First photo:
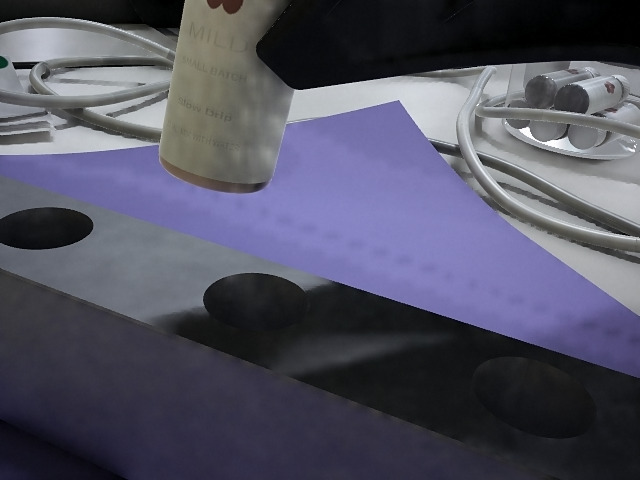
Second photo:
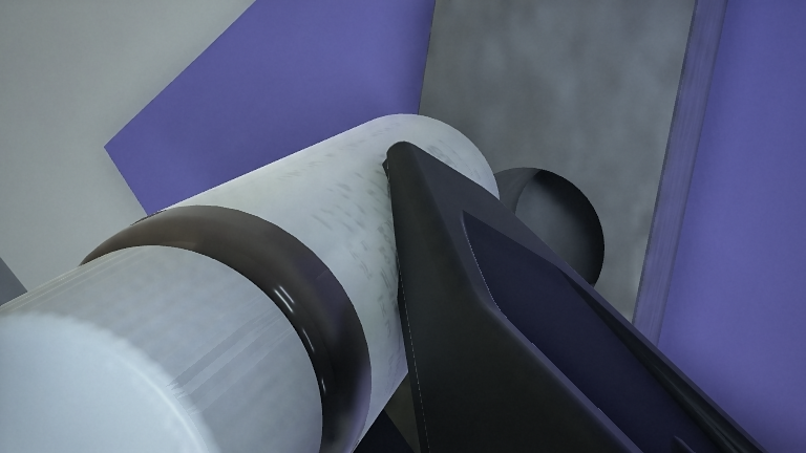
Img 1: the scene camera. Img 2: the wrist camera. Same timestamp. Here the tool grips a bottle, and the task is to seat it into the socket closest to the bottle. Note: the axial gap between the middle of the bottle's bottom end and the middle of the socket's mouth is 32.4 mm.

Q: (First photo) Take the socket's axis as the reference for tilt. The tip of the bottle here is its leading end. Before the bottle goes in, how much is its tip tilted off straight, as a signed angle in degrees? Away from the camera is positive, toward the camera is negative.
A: -4.0°

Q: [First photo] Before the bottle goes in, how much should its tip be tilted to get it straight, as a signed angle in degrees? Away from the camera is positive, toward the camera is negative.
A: +4.0°

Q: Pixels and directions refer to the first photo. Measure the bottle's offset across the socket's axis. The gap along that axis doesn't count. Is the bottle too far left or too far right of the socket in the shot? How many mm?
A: Left, 10.9 mm

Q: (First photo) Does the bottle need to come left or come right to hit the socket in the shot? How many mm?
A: Right, 10.9 mm

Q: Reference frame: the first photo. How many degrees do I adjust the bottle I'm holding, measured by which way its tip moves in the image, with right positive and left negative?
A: 9.0°

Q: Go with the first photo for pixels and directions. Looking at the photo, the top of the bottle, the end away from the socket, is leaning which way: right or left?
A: right

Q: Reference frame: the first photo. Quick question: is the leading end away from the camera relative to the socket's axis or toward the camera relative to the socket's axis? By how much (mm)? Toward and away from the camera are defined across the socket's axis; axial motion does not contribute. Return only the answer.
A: 3.1 mm toward

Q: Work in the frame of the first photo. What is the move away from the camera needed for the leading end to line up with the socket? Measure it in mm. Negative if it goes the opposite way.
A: +3.1
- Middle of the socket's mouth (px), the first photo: (256, 299)
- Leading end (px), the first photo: (214, 174)
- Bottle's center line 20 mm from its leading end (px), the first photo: (234, 79)
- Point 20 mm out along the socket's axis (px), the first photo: (262, 224)
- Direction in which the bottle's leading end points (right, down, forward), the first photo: [-0.26, 0.89, 0.37]
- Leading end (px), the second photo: (412, 202)
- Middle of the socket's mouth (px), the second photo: (525, 245)
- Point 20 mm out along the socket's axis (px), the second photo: (488, 262)
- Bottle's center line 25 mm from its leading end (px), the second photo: (353, 251)
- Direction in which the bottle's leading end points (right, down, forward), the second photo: [0.26, -0.23, 0.94]
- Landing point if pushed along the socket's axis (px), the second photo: (486, 187)
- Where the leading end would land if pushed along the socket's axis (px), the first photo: (209, 305)

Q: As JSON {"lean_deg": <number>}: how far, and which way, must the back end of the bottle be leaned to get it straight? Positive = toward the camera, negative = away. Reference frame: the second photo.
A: {"lean_deg": -4.0}

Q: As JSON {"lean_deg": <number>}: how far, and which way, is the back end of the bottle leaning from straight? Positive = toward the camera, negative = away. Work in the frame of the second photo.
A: {"lean_deg": 4.0}

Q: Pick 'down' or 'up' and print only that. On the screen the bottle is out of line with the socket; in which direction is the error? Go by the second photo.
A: up

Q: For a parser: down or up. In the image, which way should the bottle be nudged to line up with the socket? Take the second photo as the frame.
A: down
